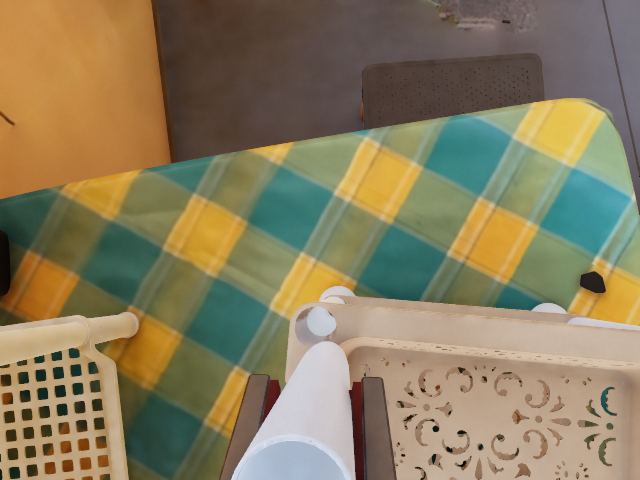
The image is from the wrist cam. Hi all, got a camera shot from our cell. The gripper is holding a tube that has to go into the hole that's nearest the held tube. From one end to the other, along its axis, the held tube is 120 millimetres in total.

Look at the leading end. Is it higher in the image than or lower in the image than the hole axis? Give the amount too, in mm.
lower, 12.2 mm
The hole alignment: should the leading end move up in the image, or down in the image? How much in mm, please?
up, 12.2 mm
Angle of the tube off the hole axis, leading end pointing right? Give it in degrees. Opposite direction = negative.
-1.3
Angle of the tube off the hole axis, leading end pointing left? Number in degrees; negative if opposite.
1.3
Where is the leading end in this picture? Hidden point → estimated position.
[326, 361]
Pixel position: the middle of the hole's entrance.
[315, 327]
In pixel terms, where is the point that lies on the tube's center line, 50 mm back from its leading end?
[319, 390]
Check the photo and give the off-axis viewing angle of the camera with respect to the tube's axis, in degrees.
9.4°
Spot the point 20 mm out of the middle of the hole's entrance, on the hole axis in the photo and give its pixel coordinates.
[310, 333]
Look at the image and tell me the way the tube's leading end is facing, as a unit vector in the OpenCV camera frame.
[0.05, 0.08, 1.00]
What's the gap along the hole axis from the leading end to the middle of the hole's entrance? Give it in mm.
Can't tell exactly from nearly end-on: roughly 0 to 6 mm. A look from the side would help.
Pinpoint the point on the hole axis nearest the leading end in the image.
[314, 328]
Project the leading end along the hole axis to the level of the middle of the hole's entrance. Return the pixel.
[326, 360]
